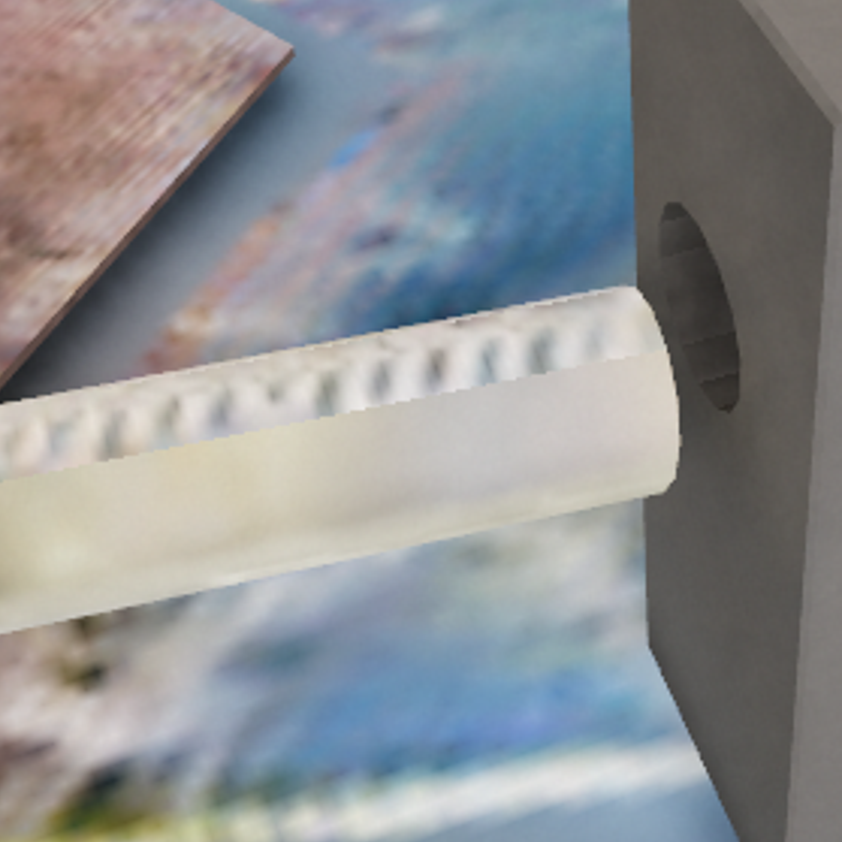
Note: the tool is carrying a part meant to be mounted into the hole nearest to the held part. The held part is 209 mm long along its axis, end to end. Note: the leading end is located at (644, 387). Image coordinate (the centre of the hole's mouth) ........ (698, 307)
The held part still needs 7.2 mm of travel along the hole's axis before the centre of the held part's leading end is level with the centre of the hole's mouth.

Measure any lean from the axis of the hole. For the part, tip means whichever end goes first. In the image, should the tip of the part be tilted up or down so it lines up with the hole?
up
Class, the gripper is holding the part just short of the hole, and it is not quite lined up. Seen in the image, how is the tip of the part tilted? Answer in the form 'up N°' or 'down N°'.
down 4°
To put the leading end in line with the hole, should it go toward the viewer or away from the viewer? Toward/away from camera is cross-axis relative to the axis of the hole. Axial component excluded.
away
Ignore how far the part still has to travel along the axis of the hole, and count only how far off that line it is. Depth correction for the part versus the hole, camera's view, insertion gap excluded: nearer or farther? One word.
farther
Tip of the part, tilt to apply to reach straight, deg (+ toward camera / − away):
5°
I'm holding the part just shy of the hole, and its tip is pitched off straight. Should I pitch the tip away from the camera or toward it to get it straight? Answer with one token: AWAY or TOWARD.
TOWARD
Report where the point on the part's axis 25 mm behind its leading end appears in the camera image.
(364, 444)
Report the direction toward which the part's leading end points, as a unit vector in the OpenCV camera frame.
[0.97, -0.19, 0.18]
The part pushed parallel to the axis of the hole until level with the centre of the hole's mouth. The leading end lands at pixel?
(723, 365)
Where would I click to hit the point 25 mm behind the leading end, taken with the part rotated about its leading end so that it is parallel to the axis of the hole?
(366, 466)
